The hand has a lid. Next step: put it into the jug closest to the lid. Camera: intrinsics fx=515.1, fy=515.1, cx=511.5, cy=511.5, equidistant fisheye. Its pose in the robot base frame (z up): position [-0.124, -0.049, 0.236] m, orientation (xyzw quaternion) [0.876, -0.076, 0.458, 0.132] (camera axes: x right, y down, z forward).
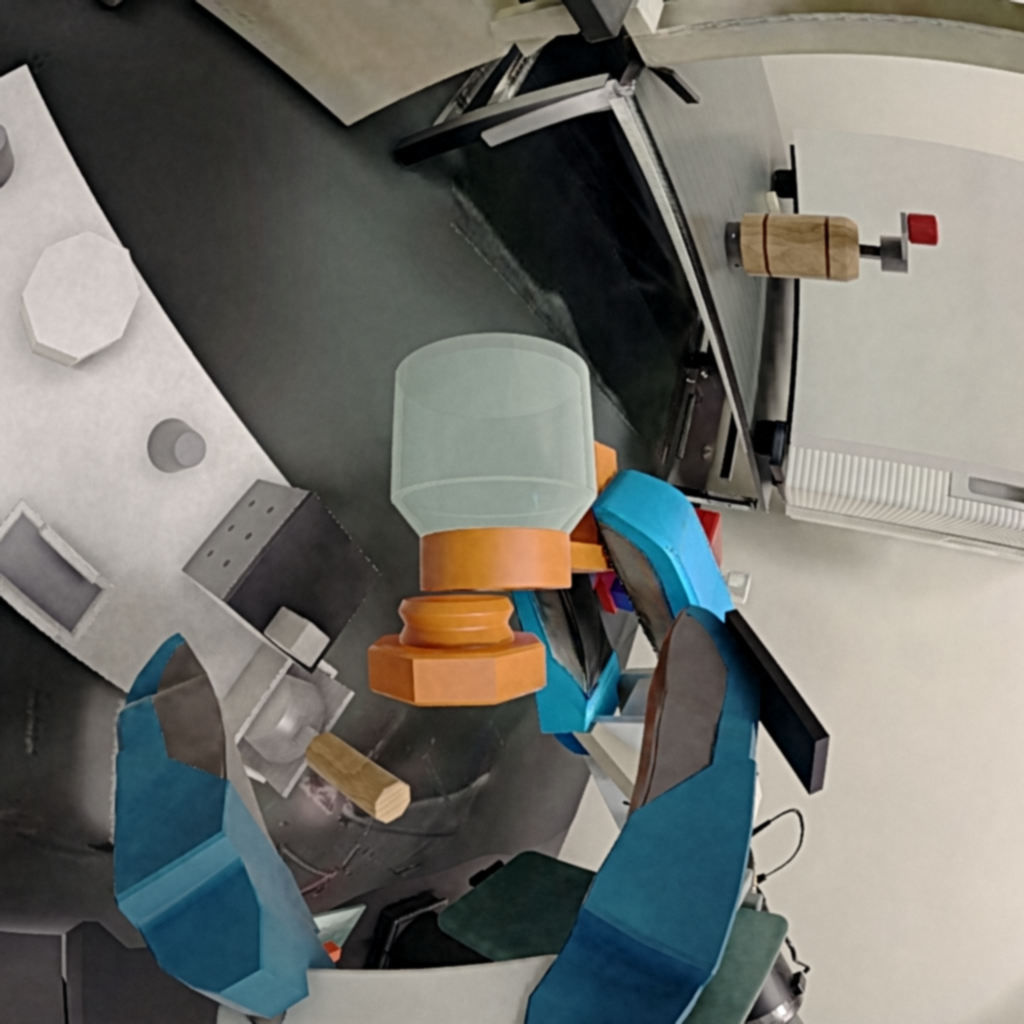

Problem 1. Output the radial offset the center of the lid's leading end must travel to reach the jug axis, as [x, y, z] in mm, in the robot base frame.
[8.1, -1.2, 7.1]
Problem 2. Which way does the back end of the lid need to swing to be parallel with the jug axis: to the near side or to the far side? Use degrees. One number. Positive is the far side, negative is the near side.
-4.0
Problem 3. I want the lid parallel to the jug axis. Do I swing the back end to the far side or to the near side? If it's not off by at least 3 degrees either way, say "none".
near side
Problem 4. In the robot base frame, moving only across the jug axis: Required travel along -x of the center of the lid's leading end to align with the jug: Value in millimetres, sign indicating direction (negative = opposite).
-8.1
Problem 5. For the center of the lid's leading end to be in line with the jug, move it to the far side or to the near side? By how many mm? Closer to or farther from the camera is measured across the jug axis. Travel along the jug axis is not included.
Hard to tell from this view: somewhere between 6.0 mm to the near side and 20.0 mm to the far side. A closer look or another angle would help.
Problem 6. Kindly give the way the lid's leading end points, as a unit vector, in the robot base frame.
[0.31, 0.92, -0.23]
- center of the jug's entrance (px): x=495, y=589
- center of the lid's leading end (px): x=455, y=598
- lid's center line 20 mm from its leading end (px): x=458, y=673
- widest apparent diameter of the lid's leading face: 109 px
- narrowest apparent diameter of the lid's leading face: 8 px
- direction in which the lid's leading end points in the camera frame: [-0.03, -0.99, 0.10]
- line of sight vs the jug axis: 89.0 degrees
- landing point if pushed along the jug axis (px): x=455, y=589
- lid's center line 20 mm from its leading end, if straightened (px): x=457, y=674
